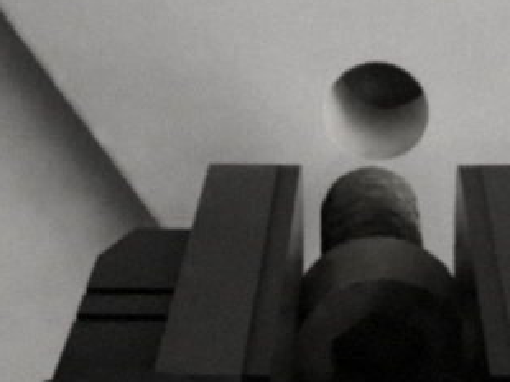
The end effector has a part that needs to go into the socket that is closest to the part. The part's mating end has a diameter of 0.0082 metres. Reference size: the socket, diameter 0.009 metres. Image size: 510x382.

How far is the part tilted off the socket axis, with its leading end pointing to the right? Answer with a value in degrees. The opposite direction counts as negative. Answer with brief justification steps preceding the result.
Leading end at [369, 213]
20 mm back along its center line: [377, 314]
If it were straight, that would be at [350, 315]
The difference has a component of 25.9 px to the right
At about 13.5 px/mm, that's 25.9 / 13.5 = 1.9 mm
Its tail end leans asin(1.9 / 20) = 5° that way, so its leading end points to the left
Final answer: -5
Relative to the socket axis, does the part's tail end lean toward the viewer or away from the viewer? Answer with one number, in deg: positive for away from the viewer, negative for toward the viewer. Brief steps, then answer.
Leading end at [369, 213]
20 mm back along its center line: [377, 314]
If it were straight, that would be at [350, 315]
The difference has a component of 6.0 px toward the viewer
At about 12.63 px/mm, that's 6.0 / 12.63 = 0.5 mm
Its tail end leans asin(0.5 / 20) = 1° that way, so its leading end points away from the viewer
Final answer: -1
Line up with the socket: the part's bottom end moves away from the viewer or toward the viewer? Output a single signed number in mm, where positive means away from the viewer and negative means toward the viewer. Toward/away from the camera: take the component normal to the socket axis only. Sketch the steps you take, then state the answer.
Leading end at [369, 213], socket at [376, 111]
Gap along the axis ≈ 12.4 mm
Pushed straight in, it lands at [379, 160]
Its miss has a component of 47.1 px away from the viewer
Scale that way ≈ 10.68 px/mm
Offset = 47.1 / 10.68 = 4.4 mm
Final answer: -4.4
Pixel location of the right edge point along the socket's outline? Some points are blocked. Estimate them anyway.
[426, 121]
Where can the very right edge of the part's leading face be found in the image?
[418, 221]
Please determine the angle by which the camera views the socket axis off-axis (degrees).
20°
